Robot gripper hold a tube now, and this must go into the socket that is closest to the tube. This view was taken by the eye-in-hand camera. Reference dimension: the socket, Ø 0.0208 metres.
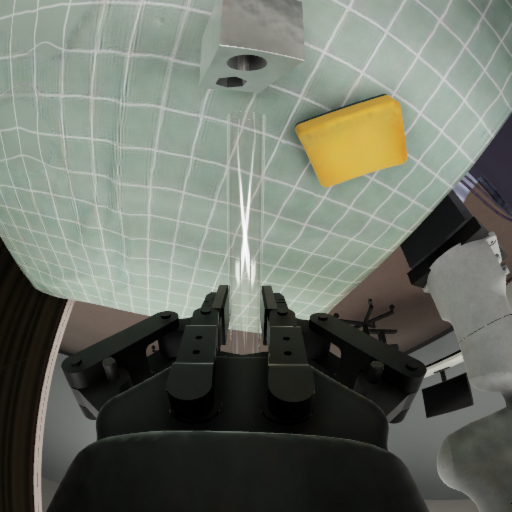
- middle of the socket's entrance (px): (246, 63)
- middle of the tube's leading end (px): (246, 115)
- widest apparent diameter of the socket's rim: 41 px
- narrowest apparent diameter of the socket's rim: 16 px
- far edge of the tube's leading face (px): (246, 118)
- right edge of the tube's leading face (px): (265, 115)
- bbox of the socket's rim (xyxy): [226, 54, 267, 70]
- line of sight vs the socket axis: 64 degrees
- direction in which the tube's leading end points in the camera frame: [0.02, -0.94, -0.33]
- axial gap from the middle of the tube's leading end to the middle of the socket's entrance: 2.85 cm
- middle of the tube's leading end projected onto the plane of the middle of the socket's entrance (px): (247, 67)
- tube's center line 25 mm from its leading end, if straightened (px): (246, 160)

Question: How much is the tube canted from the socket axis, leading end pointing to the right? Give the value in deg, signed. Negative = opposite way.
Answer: 0

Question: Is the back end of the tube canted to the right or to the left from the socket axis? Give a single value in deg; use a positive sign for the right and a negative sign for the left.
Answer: 0

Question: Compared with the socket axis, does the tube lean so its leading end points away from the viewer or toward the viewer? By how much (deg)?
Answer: toward, 1 degree

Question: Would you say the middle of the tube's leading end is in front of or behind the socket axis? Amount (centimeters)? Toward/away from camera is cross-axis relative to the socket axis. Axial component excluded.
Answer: behind, 0.61 cm
